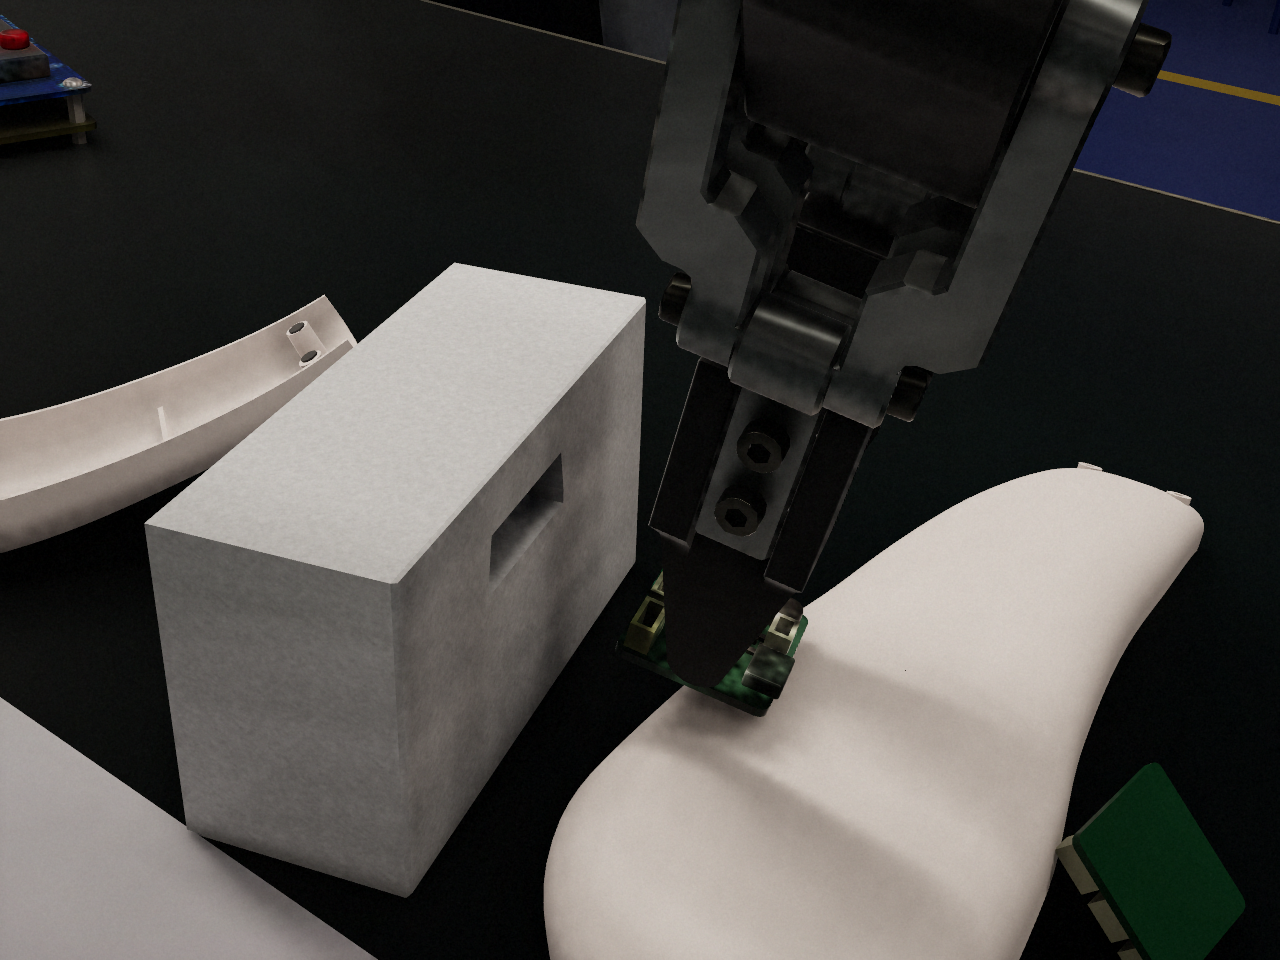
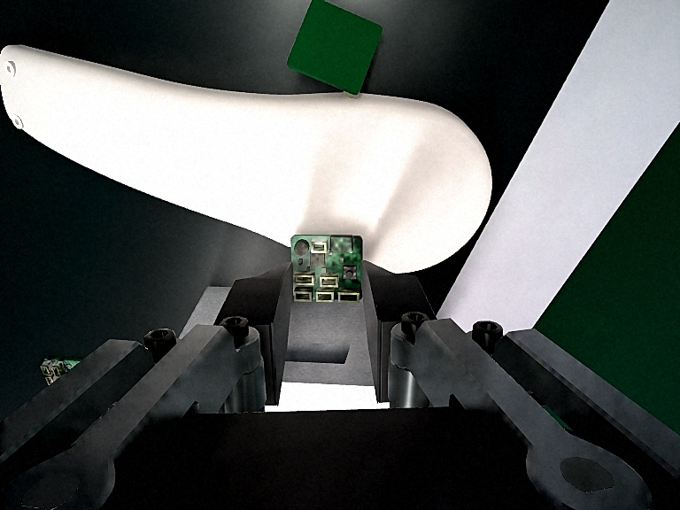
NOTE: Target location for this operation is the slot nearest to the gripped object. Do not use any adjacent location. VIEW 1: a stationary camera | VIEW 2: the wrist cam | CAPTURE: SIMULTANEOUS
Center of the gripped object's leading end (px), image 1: [645, 592]
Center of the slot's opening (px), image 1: [527, 520]
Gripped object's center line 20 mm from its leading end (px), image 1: [773, 647]
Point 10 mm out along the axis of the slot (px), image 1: [589, 534]
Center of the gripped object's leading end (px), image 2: [327, 301]
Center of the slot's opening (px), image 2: [310, 352]
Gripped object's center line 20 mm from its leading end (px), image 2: [326, 246]
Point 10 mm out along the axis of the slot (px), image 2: [308, 331]
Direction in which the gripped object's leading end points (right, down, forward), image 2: [0.01, 0.94, 0.33]
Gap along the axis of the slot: 21.4 mm
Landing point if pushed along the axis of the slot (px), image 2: [329, 347]
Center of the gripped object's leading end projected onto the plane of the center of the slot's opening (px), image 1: [509, 560]

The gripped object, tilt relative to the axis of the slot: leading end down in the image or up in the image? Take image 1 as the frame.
Up

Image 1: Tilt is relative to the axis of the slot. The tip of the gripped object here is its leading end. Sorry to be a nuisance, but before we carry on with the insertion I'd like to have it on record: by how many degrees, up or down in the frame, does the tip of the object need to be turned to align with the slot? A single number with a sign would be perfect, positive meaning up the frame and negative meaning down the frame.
-10°

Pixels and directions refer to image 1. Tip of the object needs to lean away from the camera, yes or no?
Yes

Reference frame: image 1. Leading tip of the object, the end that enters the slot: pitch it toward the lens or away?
Away

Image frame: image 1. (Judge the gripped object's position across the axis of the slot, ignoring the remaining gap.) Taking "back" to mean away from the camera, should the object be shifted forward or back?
back

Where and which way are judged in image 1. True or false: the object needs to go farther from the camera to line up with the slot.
True

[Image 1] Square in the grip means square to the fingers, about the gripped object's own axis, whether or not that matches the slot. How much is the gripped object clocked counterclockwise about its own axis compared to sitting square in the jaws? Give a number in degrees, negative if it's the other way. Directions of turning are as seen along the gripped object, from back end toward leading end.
-7
